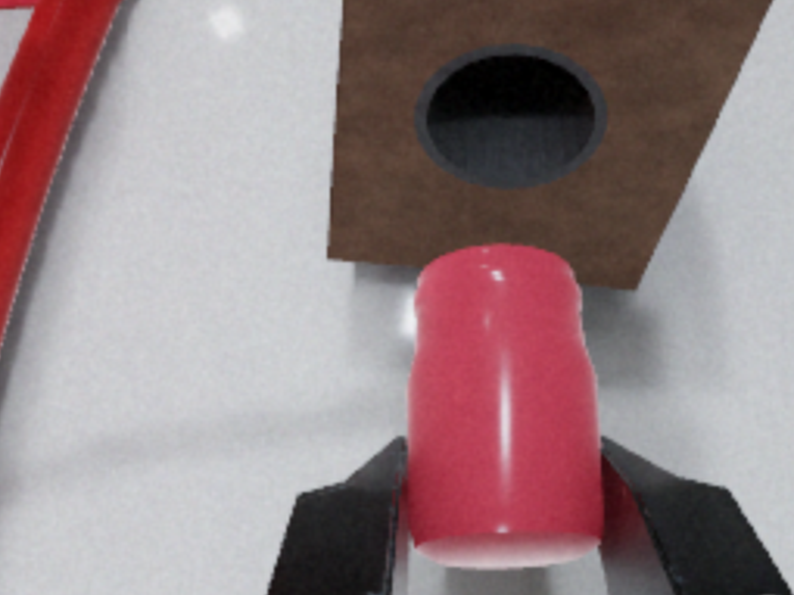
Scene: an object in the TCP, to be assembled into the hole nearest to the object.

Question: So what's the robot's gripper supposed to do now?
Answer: Swing the object's rear end 14° nearer to the camera, pivoting on its leading end. Move the object 3.8 mm to the right and 3.2 mm nearer to the camera. Then slide it straight in.
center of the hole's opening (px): (511, 121)
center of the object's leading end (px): (495, 281)
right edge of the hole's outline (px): (595, 118)
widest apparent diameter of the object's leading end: 156 px
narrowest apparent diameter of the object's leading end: 68 px
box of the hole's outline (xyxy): [426, 54, 594, 180]
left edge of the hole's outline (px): (426, 125)
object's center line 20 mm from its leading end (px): (502, 406)
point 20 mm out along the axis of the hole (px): (516, 201)
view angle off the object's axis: 64°
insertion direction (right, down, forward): [0.02, -0.90, 0.44]
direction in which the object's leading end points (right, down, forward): [-0.02, -0.98, 0.21]
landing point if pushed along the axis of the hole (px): (490, 136)
